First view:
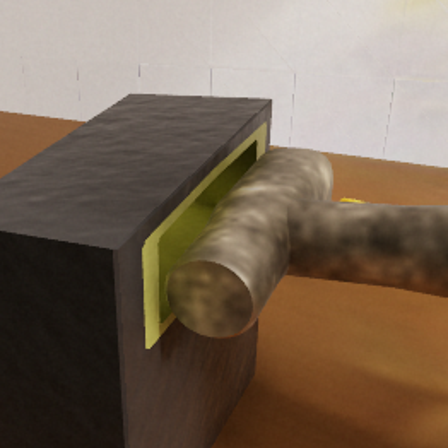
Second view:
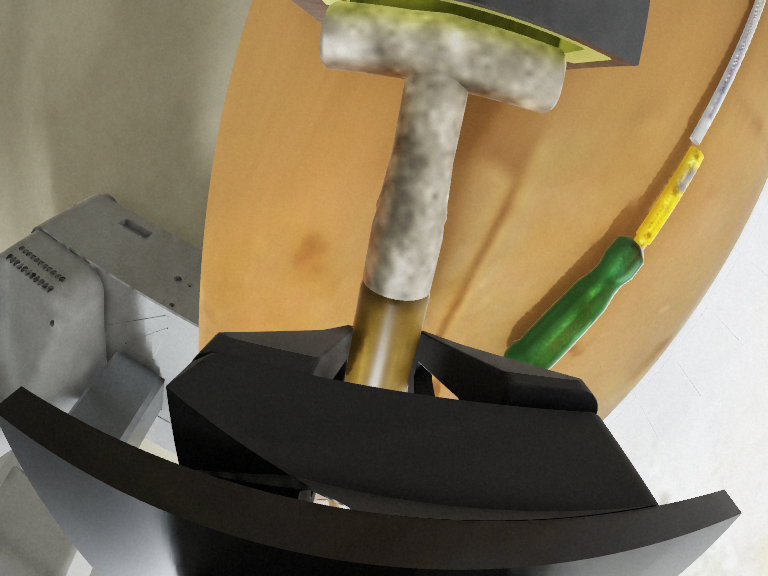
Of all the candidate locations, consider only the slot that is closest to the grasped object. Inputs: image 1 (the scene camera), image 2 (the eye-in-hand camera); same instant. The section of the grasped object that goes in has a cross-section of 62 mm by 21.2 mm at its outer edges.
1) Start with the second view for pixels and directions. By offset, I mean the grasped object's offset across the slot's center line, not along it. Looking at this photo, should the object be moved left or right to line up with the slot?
It should be moved right.
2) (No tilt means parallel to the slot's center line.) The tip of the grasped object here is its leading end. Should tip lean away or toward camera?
toward
